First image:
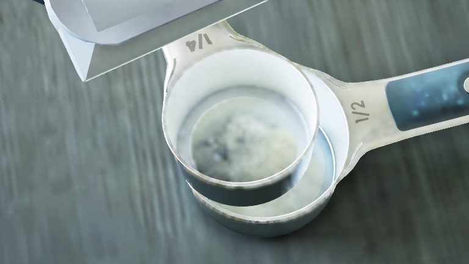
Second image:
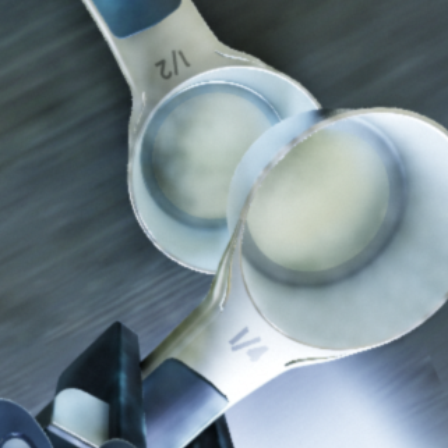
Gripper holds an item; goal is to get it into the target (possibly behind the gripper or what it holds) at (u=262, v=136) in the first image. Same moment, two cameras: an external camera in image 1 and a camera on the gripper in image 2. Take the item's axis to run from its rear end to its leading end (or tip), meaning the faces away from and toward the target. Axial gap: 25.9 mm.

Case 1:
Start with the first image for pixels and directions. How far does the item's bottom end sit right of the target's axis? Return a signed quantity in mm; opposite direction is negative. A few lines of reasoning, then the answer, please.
Leading end at x=243, y=145, target at x=262, y=136
Gap along the axis ≈ 25.9 mm
Pushed straight in, it lands at x=244, y=170
Its miss has a component of 18.7 px left
Scale that way ≈ 2.46 px/mm
Offset = 18.7 / 2.46 = 7.6 mm
So: -7.6

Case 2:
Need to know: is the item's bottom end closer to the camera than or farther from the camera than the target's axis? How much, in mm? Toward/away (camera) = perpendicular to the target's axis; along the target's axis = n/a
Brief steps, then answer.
The first image: leading end at x=243, y=145, target at x=262, y=136
The second image: leading end at x=318, y=202, target at x=239, y=175
Let g be the gap along the axis, d the offset away from the first image's camera, and s the offset to the right in the first image
s ≈ -7.6 mm
In the first image it looks -3.2 mm out along the axis: 0.39 g + 0.92 d + 0.02 s = -3.2
In the second image it looks 22.2 mm out along the axis: 0.35 g - 0.49 d - 0.8 s = 22.2
Solving: g = 26.0 mm, d = -14.3 mm
So: 14.3 mm closer

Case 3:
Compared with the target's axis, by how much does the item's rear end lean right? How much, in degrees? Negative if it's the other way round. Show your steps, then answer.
Leading end at x=243, y=145
20 mm back along its center line: x=241, y=121
If it were straight, that would be at x=242, y=124
The difference has a component of 1.0 px left
At about 2.67 px/mm, that's 1.0 / 2.67 = 0.4 mm
Its rear end leans asin(0.4 / 20) = 1° that way, so its leading end points right
So: -1

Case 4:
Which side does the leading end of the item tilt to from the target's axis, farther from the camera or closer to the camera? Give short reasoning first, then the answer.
If it were straight, the item would be seen about 23° from end-on
It's seen about 27° from end-on
Its rear end leans 27 - 23 = 4° farther from the camera, so its leading end points closer to the camera
So: closer
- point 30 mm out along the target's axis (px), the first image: x=261, y=106
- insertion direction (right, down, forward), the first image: [0.03, 0.39, 0.92]
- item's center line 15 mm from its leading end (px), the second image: x=342, y=222
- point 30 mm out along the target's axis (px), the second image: x=270, y=200
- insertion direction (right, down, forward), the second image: [-0.23, -0.22, 0.95]
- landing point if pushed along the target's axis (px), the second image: x=283, y=181

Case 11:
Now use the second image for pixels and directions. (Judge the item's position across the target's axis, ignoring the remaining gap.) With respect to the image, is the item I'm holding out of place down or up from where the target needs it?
down

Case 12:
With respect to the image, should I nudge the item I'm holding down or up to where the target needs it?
up
